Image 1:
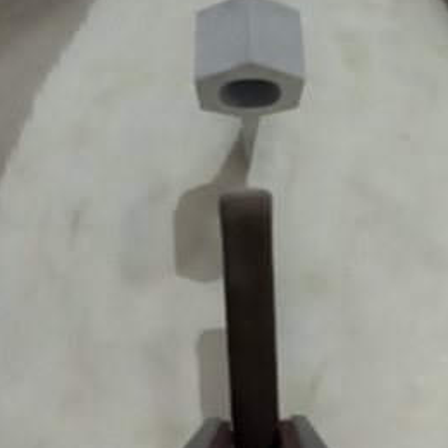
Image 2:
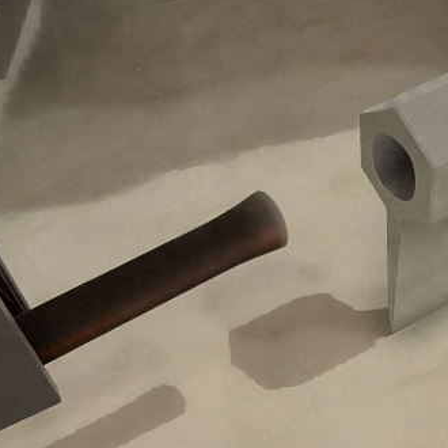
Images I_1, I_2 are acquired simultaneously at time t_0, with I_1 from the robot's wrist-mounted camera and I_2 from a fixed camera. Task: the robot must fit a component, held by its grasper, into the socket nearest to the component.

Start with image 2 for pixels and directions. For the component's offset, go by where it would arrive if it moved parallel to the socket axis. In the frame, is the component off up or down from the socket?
up
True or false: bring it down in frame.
True
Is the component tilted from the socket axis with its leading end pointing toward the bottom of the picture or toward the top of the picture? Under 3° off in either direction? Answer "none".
none
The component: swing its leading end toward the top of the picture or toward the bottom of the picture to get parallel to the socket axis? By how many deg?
down, 1°
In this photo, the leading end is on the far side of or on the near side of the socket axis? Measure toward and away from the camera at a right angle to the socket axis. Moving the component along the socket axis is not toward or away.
far side
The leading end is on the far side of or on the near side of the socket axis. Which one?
far side
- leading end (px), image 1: [245, 192]
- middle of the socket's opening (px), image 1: [249, 94]
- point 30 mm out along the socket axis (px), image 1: [253, 213]
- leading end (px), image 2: [276, 216]
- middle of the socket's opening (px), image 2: [393, 167]
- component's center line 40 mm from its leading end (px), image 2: [85, 312]
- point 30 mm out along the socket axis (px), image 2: [258, 231]
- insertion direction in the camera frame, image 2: [0.88, -0.44, 0.16]
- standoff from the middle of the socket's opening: 25.2 mm
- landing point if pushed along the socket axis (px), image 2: [388, 163]
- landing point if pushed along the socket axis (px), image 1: [242, 94]
